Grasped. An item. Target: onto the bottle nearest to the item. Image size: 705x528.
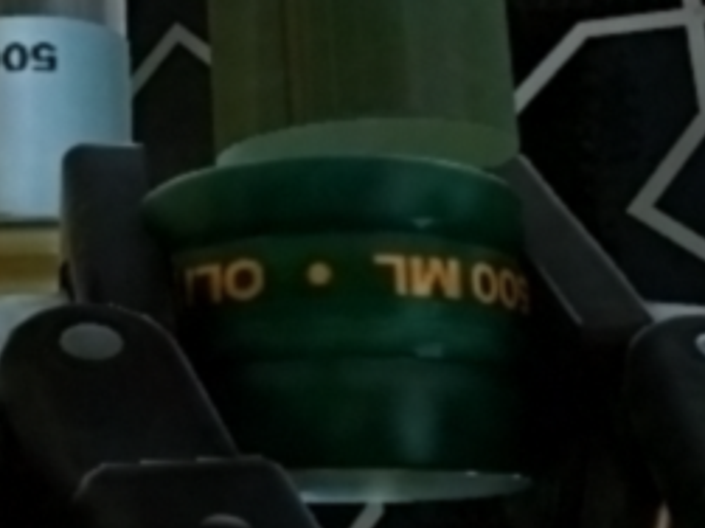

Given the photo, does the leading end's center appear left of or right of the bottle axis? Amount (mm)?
Left, 3.6 mm
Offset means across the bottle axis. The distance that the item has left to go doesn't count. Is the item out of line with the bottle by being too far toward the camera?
Yes
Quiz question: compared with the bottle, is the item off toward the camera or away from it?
Toward it
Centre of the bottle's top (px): (365, 157)
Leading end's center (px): (325, 198)
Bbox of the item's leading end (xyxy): [136, 149, 521, 237]
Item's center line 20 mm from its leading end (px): (337, 446)
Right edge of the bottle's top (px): (521, 148)
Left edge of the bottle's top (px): (214, 165)
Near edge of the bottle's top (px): (364, 118)
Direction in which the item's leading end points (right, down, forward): [0.01, -0.95, 0.33]
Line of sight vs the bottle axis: 76°
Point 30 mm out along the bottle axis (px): (393, 524)
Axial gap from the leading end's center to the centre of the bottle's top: 4.3 mm
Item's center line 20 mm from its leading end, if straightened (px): (342, 447)
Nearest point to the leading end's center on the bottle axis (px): (369, 207)
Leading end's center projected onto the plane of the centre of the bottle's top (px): (321, 146)
